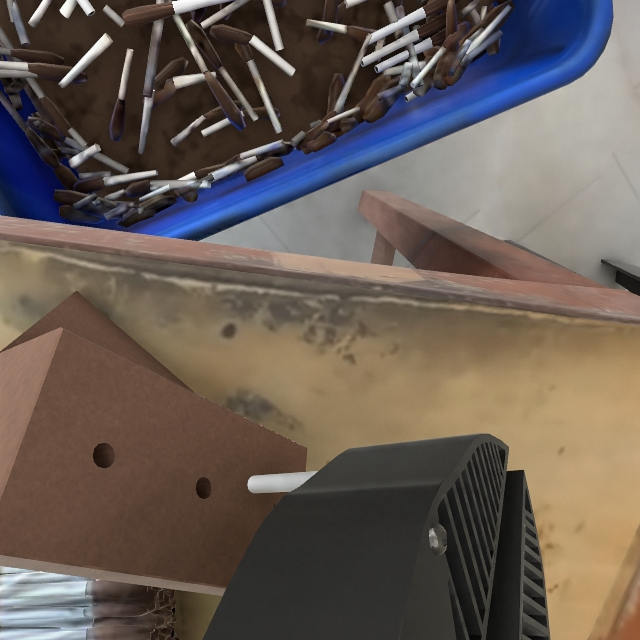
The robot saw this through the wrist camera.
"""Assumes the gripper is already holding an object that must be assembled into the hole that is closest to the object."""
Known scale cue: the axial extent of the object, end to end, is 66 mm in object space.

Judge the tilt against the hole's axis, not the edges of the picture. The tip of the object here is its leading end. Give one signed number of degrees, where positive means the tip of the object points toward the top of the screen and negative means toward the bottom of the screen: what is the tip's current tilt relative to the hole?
1.9
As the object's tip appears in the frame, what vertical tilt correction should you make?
Tip tilted down
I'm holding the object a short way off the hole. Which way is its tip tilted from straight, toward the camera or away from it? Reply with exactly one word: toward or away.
away
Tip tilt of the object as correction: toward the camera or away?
As correction, the tip should be tilted 2.1° toward the camera.
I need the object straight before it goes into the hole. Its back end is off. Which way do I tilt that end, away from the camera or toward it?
Away from the camera.
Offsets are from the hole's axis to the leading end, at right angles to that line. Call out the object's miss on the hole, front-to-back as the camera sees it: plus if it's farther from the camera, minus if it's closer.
+3 mm
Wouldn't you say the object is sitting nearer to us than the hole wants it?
No
